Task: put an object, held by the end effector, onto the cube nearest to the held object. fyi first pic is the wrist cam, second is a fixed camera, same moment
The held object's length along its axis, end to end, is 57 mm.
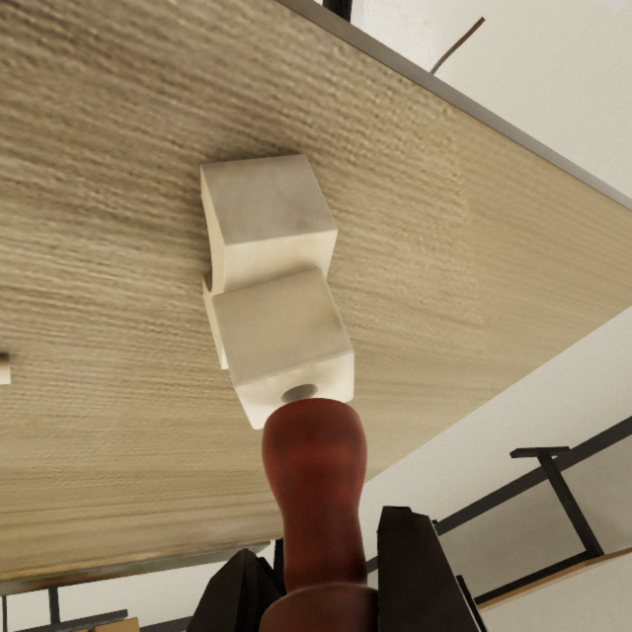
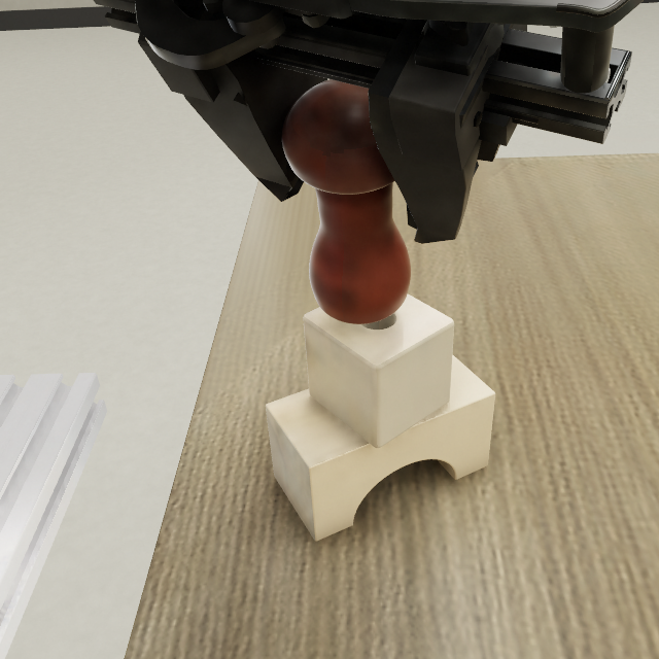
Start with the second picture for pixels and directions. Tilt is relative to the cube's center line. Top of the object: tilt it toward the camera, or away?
Away
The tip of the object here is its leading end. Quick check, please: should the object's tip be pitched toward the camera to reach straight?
Yes
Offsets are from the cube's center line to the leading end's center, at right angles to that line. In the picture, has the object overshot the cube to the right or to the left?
It has overshot to the left.
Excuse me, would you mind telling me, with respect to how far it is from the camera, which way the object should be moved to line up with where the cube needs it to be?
Farther from the camera
